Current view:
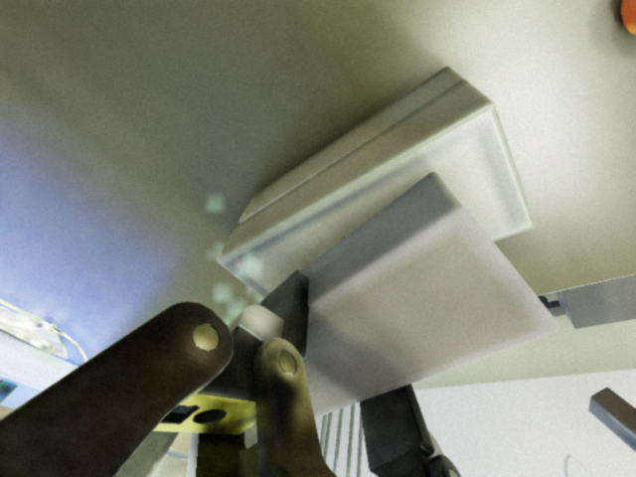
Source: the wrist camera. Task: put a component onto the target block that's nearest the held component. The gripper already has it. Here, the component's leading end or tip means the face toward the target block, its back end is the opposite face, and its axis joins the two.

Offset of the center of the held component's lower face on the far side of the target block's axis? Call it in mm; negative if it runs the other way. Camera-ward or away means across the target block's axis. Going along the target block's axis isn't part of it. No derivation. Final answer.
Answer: +24.7
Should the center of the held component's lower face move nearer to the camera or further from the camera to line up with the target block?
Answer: nearer
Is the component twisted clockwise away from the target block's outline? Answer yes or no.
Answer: No
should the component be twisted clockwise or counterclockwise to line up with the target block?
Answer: clockwise
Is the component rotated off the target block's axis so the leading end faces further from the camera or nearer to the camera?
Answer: further
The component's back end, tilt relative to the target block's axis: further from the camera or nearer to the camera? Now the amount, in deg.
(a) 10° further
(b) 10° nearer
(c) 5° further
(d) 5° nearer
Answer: b
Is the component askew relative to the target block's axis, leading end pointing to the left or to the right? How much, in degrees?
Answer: 0°
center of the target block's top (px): [347, 248]
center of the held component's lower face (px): [341, 304]
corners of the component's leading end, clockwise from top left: [222, 329], [433, 168], [514, 267], [292, 376]
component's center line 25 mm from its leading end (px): [336, 352]
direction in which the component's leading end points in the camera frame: [0.15, -0.51, 0.85]
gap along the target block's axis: 11.1 mm
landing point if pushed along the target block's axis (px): [343, 284]
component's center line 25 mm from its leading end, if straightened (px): [335, 358]
